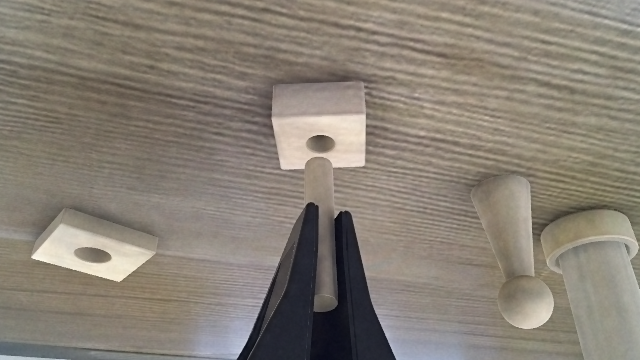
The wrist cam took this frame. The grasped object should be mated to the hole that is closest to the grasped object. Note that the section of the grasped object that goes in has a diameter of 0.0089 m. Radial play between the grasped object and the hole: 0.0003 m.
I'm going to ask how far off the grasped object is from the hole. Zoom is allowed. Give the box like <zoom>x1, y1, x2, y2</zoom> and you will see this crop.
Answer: <zoom>190, 70, 420, 300</zoom>
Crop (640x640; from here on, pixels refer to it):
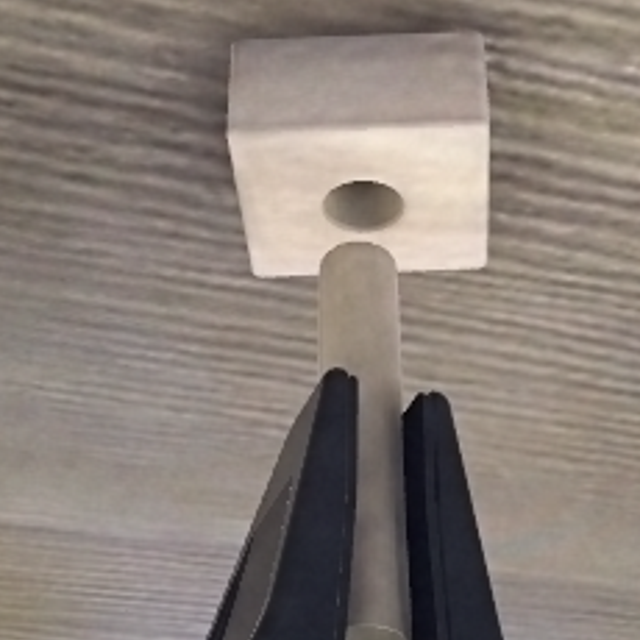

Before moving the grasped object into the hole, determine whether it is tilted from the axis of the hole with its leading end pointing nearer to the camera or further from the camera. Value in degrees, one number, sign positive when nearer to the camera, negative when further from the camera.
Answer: -7

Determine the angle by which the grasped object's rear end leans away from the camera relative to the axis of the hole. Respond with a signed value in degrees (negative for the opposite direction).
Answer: -7

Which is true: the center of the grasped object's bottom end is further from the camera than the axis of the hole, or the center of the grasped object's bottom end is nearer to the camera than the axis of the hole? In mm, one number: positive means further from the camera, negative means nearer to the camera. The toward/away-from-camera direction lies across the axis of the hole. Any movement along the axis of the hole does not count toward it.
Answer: -6.9

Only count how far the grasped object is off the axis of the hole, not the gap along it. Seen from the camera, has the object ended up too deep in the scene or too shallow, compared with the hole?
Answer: Too shallow

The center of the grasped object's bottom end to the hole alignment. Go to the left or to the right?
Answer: Right

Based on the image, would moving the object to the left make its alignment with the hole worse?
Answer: Yes
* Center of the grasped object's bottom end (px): (357,265)
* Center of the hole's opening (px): (363,209)
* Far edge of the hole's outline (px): (363,233)
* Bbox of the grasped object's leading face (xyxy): [319, 238, 396, 291]
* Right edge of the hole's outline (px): (403,208)
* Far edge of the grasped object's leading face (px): (358,291)
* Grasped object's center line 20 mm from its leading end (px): (360,405)
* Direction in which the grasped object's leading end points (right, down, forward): [-0.02, -0.75, 0.66]
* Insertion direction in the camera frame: [-0.01, -0.82, 0.57]
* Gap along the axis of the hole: 13.5 mm
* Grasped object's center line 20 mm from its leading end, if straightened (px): (358,418)
